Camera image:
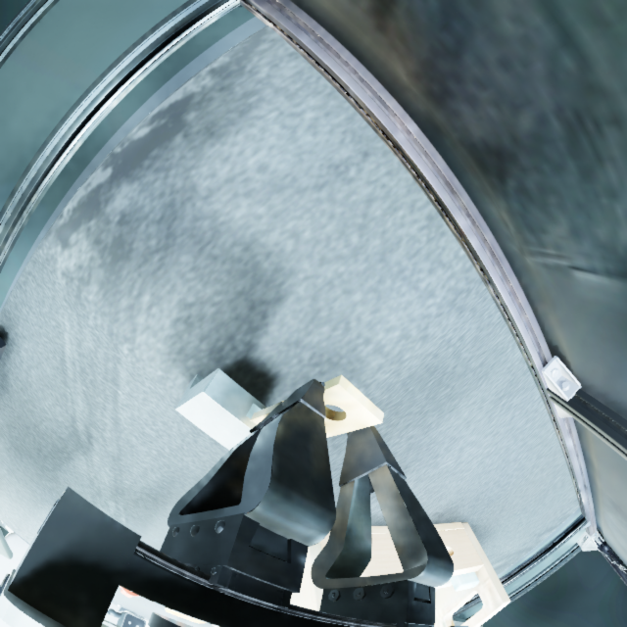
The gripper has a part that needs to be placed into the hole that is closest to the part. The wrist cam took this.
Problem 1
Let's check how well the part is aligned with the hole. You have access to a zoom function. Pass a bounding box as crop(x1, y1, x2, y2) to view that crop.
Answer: crop(220, 340, 420, 540)
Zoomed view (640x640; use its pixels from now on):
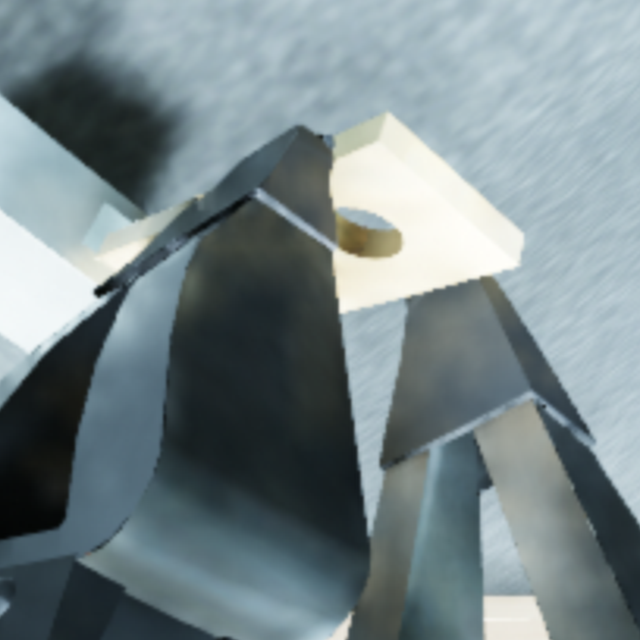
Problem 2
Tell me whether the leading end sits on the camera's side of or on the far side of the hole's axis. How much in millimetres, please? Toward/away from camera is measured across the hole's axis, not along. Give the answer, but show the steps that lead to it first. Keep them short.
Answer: Leading end at (160, 289), hole at (163, 274)
Gap along the axis ≈ 0.3 mm
Pushed straight in, it lands at (159, 289)
Its miss has a component of 7.9 px towards the camera
Scale that way ≈ 4.49 px/mm
Offset = 7.9 / 4.49 = 1.8 mm
=> camera's side, 1.8 mm
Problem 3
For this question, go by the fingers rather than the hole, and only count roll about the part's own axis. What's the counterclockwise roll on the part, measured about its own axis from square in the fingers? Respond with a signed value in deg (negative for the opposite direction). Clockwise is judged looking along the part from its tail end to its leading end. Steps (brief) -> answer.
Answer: Across its leading end, its midline runs from (100, 245) to (218, 329)
Square in the fingers, that would run from (101, 244) to (217, 331)
So it's rolled about 1° counterclockwise
=> +1
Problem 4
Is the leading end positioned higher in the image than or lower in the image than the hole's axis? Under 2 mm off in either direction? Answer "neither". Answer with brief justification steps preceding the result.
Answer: Leading end at (160, 289), hole at (163, 274)
Gap along the axis ≈ 0.3 mm
Pushed straight in, it lands at (159, 289)
Its miss has a component of 13.5 px down in the image
Scale that way ≈ 5.45 px/mm
Offset = 13.5 / 5.45 = 2.5 mm
=> lower
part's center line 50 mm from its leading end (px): (350, 229)
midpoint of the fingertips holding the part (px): (385, 208)
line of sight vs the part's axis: 35°
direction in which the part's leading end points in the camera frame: [-0.65, 0.43, 0.63]
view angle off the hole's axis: 35°
